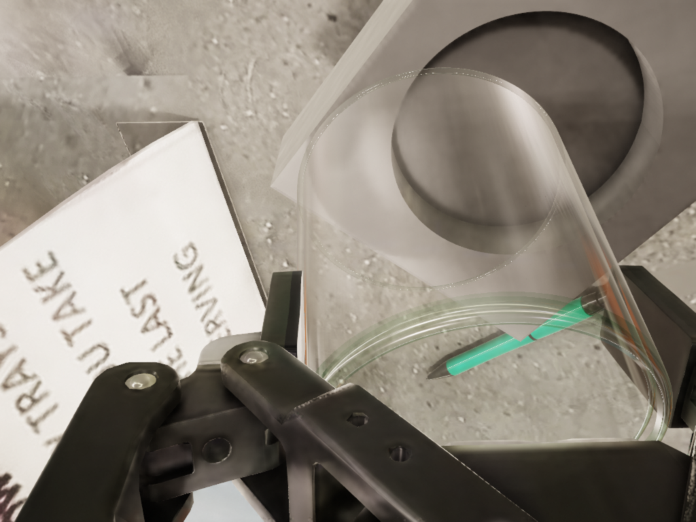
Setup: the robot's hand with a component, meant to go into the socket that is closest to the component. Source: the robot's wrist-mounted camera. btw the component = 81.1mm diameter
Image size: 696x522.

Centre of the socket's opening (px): (524, 147)
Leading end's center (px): (429, 191)
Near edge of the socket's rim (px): (497, 18)
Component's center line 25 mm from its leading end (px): (440, 242)
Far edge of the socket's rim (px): (545, 250)
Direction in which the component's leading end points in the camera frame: [-0.03, -0.65, 0.76]

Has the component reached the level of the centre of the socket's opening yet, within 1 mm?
No
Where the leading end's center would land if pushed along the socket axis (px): (426, 164)
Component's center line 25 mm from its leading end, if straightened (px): (435, 237)

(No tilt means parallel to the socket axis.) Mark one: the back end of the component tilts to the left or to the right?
right

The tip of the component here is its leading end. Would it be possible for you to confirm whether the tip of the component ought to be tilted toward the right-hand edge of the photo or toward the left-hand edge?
It ought to be tilted toward the right-hand edge.

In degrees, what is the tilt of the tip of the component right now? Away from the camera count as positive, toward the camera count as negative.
-5°

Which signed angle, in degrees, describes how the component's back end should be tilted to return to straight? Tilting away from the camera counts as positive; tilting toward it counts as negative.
-5°
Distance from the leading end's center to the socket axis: 31 mm
